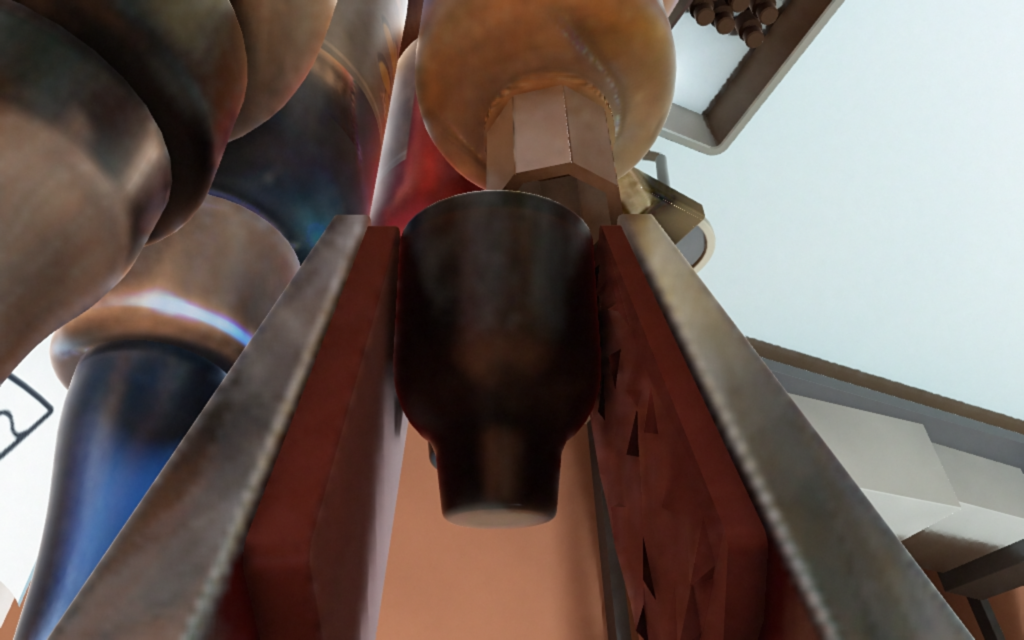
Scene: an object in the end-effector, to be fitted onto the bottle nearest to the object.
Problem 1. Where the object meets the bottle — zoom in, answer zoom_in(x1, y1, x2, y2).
zoom_in(240, 0, 770, 530)
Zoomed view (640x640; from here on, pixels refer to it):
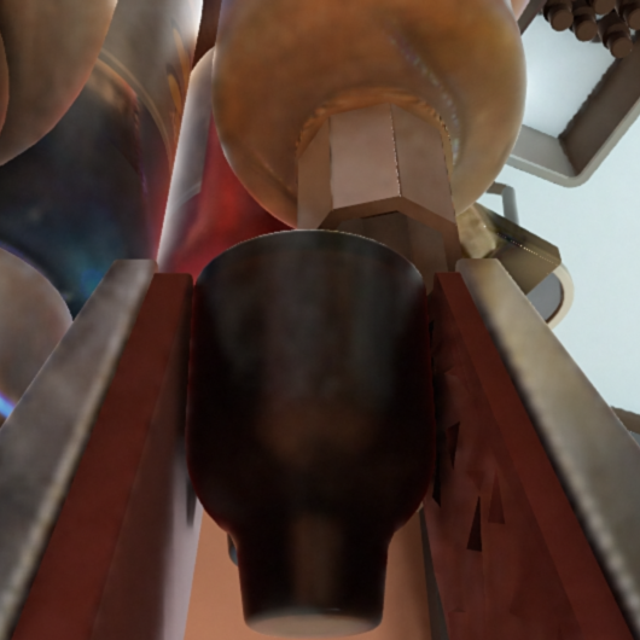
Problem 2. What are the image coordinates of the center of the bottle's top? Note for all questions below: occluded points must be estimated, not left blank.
[381, 265]
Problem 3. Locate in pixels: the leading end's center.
[310, 297]
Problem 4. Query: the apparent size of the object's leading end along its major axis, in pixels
233
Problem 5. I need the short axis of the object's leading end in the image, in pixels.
128
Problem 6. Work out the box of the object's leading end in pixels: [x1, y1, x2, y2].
[193, 226, 425, 354]
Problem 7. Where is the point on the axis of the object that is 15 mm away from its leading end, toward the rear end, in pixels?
[311, 465]
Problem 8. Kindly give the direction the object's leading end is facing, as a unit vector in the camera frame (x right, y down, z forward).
[-0.01, -0.89, 0.45]
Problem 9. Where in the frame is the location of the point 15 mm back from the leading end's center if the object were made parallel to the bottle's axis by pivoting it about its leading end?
[310, 440]
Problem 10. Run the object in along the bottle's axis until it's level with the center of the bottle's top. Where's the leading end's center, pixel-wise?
[310, 261]
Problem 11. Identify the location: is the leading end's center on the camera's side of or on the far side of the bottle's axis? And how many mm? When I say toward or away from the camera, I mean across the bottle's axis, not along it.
0.9 mm to the camera's side
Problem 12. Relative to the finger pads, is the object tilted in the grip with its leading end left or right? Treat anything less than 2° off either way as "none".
none
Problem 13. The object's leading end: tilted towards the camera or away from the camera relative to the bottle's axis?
Towards
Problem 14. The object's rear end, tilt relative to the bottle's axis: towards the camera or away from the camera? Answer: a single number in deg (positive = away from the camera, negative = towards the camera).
14
